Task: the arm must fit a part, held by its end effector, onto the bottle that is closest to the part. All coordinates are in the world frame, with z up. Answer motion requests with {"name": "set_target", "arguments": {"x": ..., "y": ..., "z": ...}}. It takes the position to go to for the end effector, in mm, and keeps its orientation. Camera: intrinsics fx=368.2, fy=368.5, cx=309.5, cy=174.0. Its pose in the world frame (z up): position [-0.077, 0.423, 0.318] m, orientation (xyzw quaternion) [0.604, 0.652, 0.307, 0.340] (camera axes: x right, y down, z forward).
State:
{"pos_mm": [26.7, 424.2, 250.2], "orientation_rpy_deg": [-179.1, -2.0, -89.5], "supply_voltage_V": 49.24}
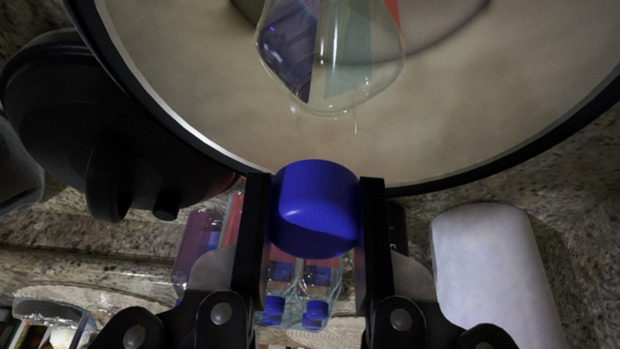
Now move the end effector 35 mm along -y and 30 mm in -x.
{"name": "set_target", "arguments": {"x": -3.3, "y": 389.2, "z": 250.2}}

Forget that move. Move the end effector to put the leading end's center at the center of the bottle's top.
{"name": "set_target", "arguments": {"x": 28.6, "y": 426.0, "z": 218.7}}
